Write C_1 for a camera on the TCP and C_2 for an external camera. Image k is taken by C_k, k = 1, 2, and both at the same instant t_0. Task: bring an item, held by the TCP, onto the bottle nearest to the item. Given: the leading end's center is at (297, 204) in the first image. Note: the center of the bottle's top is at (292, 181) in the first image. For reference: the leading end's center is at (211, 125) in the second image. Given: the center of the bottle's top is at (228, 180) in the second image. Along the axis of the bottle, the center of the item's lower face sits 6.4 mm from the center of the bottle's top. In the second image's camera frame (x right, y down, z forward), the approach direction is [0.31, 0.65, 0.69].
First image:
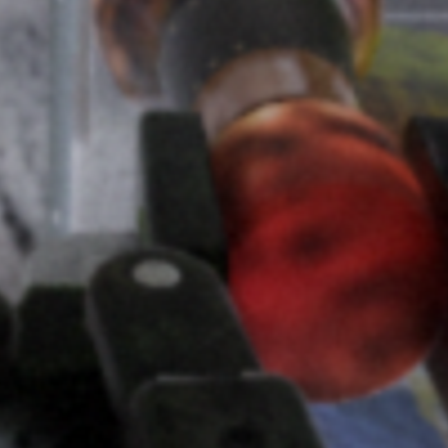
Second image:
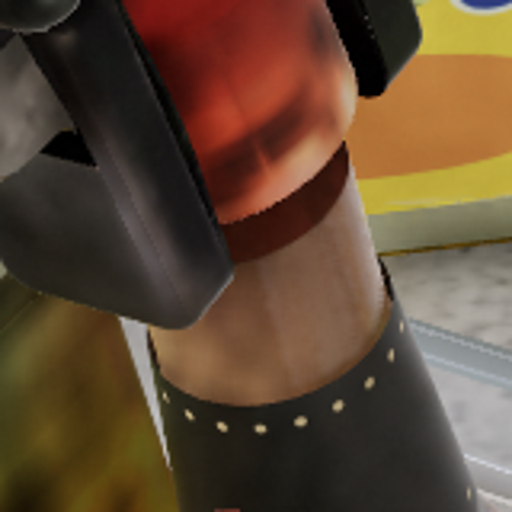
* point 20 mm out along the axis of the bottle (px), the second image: (177, 10)

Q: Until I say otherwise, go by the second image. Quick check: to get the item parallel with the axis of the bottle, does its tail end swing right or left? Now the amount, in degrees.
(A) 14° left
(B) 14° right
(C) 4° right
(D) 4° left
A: C
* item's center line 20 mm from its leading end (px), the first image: (329, 292)
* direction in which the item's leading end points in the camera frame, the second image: [0.38, 0.64, 0.67]
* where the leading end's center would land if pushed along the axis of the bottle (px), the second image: (227, 178)
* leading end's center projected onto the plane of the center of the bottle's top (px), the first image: (291, 183)
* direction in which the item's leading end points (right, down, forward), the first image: [0.02, -0.40, 0.92]
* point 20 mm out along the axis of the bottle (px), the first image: (315, 252)
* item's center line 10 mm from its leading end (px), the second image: (177, 41)

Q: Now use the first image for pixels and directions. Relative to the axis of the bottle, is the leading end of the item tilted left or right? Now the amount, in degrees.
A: left, 1°
